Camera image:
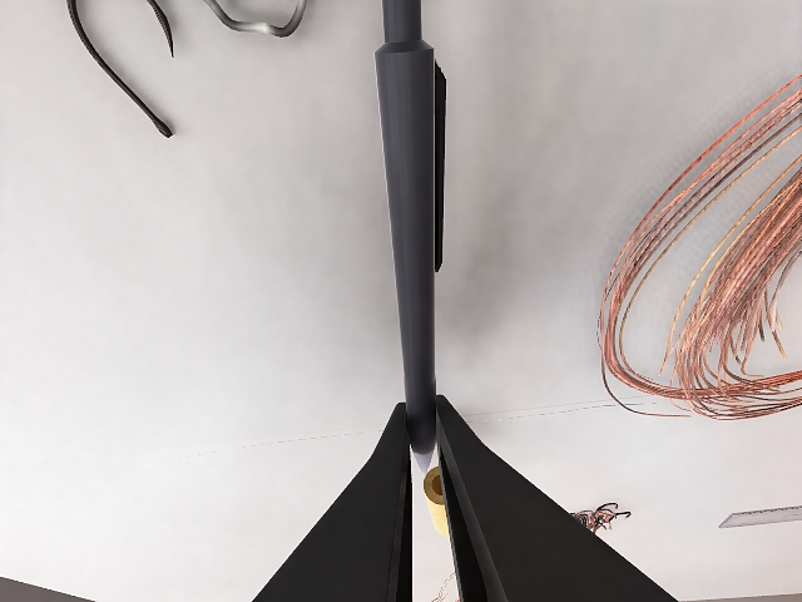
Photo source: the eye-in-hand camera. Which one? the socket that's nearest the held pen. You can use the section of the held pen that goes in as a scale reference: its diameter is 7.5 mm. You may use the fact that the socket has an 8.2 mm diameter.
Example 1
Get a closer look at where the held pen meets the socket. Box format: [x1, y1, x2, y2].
[370, 400, 500, 530]
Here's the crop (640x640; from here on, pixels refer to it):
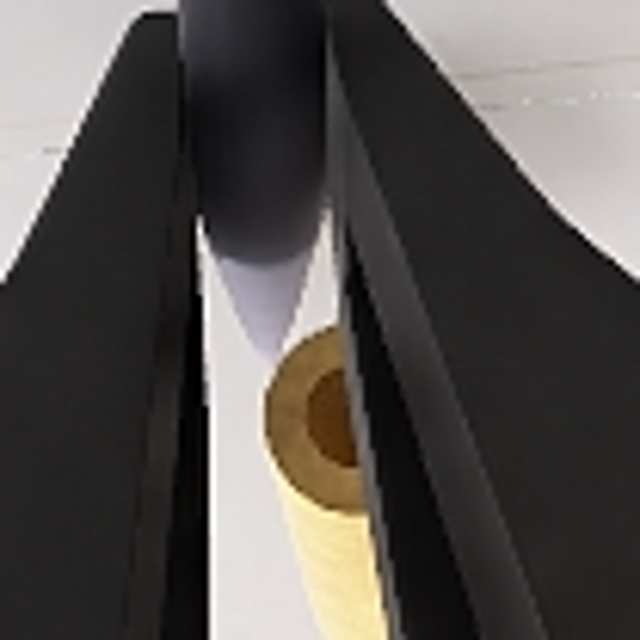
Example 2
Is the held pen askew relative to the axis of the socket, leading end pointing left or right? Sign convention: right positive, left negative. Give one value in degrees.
-6
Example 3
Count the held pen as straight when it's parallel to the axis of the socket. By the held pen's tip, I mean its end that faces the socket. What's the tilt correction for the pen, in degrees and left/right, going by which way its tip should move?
6° right
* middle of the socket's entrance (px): [354, 415]
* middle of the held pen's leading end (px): [268, 366]
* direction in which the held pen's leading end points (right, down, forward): [0.06, 0.77, 0.64]
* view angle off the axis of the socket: 21 degrees
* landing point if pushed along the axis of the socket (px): [288, 440]
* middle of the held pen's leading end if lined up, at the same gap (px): [339, 339]
